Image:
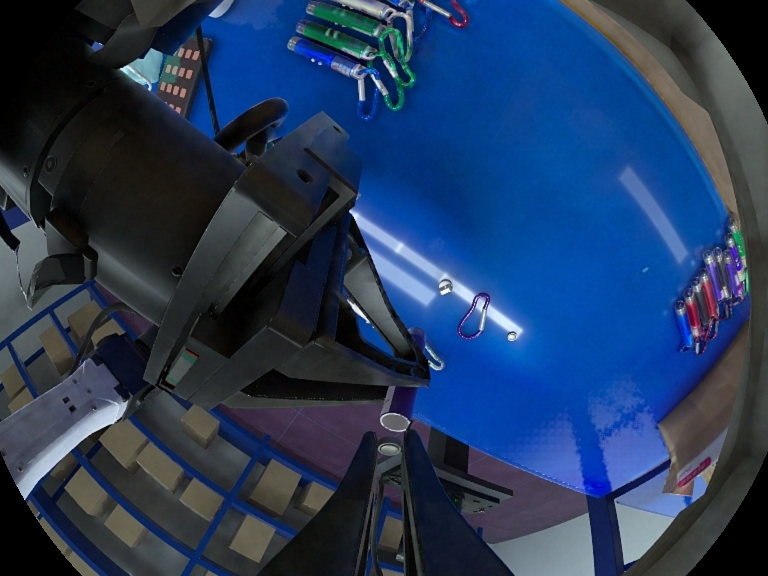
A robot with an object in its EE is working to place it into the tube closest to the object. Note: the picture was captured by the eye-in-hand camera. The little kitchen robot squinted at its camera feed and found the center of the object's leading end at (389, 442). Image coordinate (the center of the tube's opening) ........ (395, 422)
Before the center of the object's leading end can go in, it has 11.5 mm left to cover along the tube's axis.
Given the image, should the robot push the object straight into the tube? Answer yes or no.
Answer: No. Tilt the object's tail end 10° to the left and 6° away from the viewer, pivoting on its leading end. Shift the object 2.3 mm away from the viewer. Then push it straight in.
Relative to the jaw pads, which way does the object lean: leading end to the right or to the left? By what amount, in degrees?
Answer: 0°
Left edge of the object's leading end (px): (377, 441)
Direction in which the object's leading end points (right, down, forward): [0.04, -0.38, 0.92]
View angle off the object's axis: 53°
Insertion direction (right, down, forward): [0.23, -0.44, 0.87]
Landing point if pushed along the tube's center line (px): (396, 419)
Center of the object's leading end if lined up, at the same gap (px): (388, 445)
